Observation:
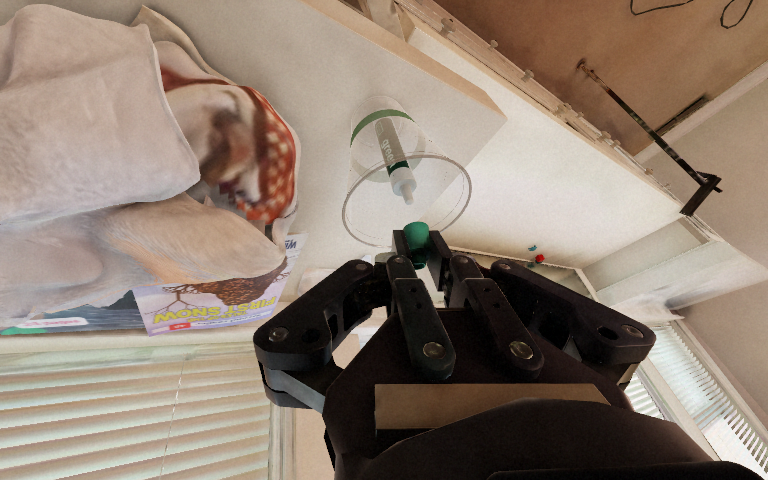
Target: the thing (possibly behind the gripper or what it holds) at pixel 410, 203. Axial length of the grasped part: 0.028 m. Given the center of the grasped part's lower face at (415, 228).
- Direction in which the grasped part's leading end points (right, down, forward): [0.02, -0.85, 0.53]
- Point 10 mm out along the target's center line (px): (414, 214)
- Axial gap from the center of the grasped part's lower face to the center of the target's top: 1.91 cm
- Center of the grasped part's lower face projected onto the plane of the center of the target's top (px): (408, 207)
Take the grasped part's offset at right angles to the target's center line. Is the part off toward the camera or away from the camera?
away from the camera
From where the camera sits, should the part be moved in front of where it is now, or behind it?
in front
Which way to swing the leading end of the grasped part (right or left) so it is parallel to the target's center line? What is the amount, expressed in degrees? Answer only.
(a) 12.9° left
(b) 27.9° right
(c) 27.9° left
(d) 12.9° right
a
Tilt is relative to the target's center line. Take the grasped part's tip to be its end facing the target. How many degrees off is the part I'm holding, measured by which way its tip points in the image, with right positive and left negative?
12.9°
